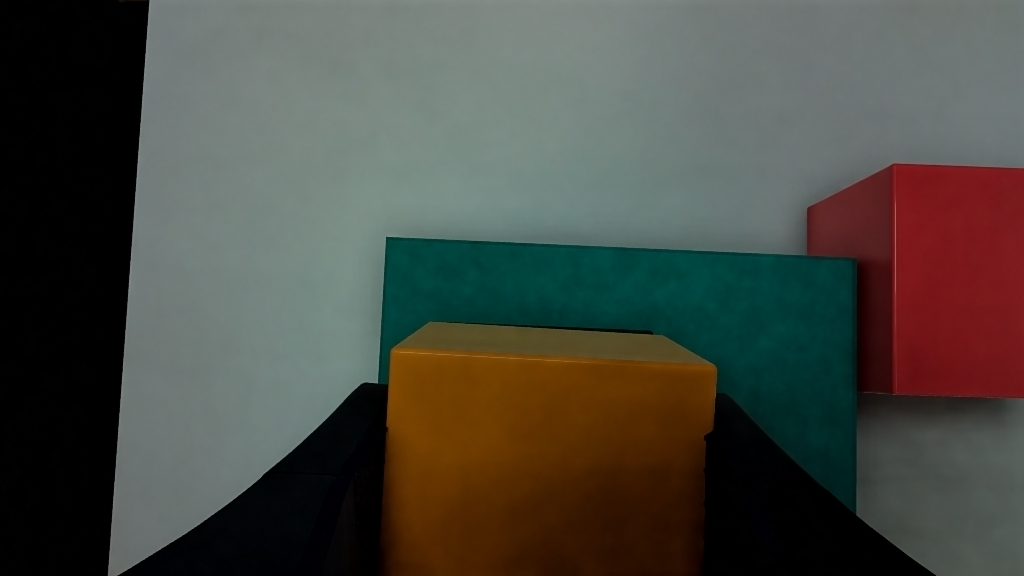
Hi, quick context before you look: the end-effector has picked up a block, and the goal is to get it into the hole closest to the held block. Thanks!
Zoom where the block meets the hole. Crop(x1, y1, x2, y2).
crop(320, 180, 710, 570)
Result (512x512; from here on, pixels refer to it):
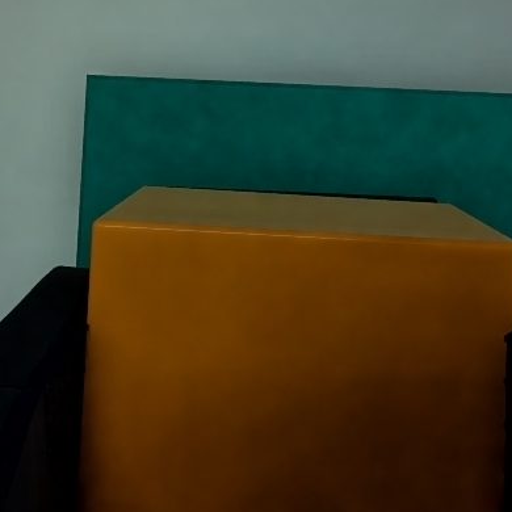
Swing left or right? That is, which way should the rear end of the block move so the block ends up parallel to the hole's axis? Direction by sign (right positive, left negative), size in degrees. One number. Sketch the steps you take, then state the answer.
Leading end at (288, 348)
30 mm back along its center line: (292, 414)
If it were straight, that would be at (306, 375)
The difference has a component of 14.2 px left
At about 9.8 px/mm, that's 14.2 / 9.8 = 1.4 mm
Its rear end leans asin(1.4 / 30) = 3° that way, so its leading end points right
Answer: 3
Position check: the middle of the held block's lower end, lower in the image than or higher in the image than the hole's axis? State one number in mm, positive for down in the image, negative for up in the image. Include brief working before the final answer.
Leading end at (288, 348), hole at (286, 339)
Gap along the axis ≈ 9.3 mm
Pushed straight in, it lands at (284, 342)
Its miss has a component of 2.5 px down in the image
Scale that way ≈ 7.37 px/mm
Offset = 2.5 / 7.37 = 0.3 mm
Answer: 0.3
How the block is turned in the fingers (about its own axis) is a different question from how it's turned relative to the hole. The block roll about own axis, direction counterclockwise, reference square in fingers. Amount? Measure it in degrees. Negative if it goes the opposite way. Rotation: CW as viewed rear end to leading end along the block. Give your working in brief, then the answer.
Across its leading end, its midline runs from (133, 338) to (445, 358)
Square in the fingers, that would run from (133, 341) to (445, 355)
So it's rolled about 1° clockwise
Answer: -1
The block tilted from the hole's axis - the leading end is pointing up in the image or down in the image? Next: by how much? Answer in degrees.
up, 7°
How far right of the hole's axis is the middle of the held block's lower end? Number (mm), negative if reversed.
-0.3
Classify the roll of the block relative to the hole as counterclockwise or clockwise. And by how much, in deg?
clockwise, 1°
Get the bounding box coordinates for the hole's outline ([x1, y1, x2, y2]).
[129, 185, 438, 496]
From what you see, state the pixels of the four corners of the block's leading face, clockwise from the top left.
(142, 185), (455, 203), (435, 510), (125, 490)
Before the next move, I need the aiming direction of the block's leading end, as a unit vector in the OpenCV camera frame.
[0.02, -0.04, 1.00]
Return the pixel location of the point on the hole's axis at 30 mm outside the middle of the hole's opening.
(302, 362)
